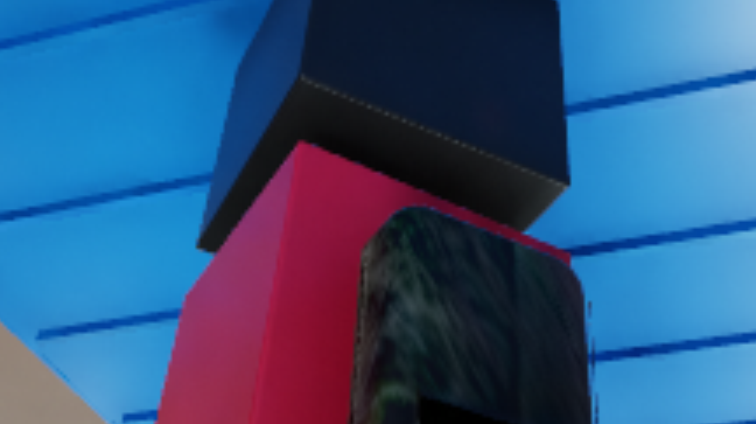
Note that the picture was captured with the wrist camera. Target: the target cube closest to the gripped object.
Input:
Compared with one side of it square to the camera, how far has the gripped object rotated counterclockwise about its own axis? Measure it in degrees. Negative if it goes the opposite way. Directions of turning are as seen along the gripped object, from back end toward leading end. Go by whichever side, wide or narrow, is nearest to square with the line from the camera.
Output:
-24
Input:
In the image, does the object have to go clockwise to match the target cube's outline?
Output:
No.
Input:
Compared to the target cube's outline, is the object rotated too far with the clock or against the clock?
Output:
with
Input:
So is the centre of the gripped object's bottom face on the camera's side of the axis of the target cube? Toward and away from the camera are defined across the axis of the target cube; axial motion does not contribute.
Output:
no
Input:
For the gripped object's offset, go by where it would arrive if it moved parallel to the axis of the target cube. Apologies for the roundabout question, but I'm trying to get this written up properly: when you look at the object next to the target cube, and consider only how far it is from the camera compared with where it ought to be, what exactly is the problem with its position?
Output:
It's too far from the camera
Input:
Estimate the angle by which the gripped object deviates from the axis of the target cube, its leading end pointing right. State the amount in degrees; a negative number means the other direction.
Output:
+1
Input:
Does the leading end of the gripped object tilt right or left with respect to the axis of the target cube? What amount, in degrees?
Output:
1° right
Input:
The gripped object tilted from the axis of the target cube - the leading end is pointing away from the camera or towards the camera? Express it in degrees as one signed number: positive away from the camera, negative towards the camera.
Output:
-2
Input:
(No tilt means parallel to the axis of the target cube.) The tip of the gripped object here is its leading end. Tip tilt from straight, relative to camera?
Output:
2° toward the camera.
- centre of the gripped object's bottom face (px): (370, 274)
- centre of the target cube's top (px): (374, 220)
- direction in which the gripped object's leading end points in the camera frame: [0.05, -0.78, 0.63]
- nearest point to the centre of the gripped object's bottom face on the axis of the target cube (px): (370, 261)
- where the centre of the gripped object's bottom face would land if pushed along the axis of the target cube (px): (373, 232)
